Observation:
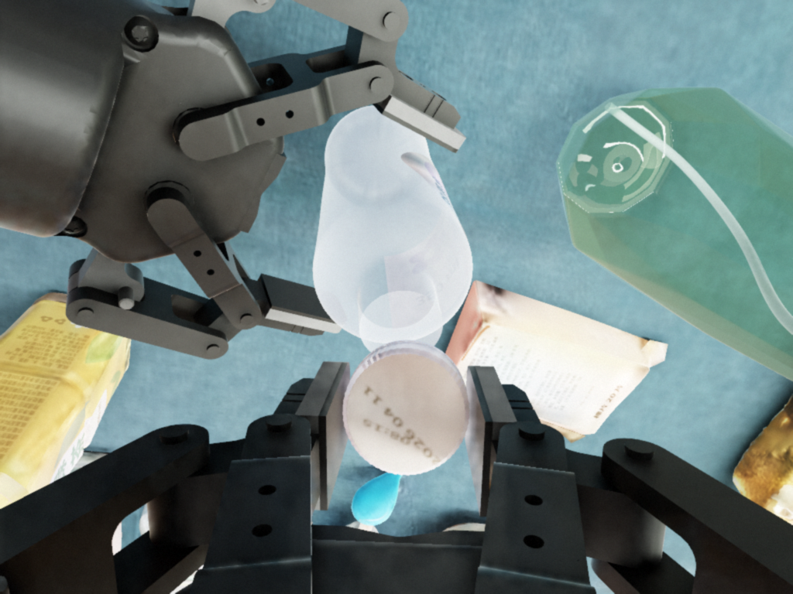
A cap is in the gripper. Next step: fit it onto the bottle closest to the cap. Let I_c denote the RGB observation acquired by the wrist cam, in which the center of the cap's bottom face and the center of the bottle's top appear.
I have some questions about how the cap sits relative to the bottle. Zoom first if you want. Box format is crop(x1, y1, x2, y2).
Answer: crop(200, 240, 500, 540)
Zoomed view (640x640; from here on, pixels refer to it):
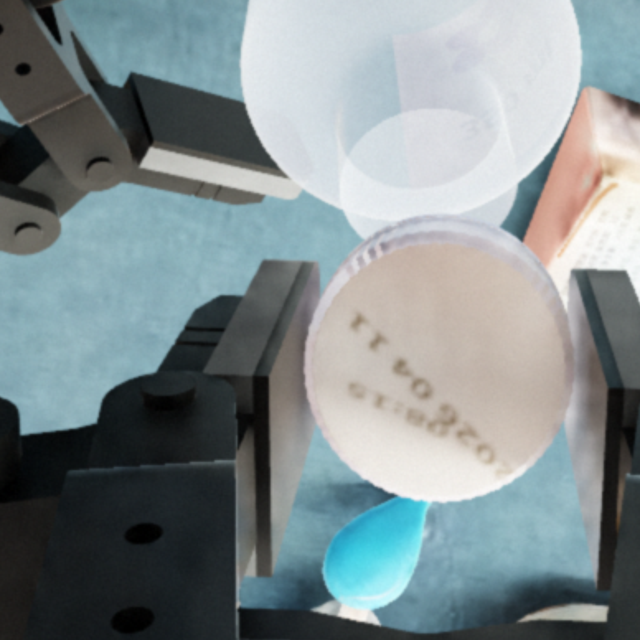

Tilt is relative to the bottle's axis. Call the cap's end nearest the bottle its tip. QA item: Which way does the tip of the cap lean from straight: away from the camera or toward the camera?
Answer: The tip leans 31° away from the camera.

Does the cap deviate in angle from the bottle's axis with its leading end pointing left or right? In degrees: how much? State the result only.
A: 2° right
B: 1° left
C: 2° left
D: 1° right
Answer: A

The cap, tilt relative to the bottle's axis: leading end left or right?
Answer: Right

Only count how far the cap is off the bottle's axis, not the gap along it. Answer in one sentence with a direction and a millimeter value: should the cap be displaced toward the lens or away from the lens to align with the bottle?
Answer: It should be displaced 11.7 mm toward the lens.

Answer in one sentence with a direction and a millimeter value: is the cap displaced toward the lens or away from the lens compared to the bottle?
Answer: It is displaced 11.7 mm away from the lens.

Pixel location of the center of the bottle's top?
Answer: (429,186)

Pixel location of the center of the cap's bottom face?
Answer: (441,339)

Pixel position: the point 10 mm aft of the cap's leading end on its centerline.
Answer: (441,353)

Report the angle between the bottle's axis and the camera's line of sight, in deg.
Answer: 33°

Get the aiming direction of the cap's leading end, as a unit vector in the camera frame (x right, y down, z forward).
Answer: [0.03, 0.01, 1.00]

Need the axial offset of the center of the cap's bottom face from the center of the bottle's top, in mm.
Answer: 18.6 mm

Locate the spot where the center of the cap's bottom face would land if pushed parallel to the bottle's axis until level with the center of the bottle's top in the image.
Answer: (428,255)

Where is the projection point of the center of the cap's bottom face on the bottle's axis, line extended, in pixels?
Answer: (443,265)

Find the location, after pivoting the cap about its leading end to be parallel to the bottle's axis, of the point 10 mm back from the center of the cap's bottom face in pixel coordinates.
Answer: (450,391)
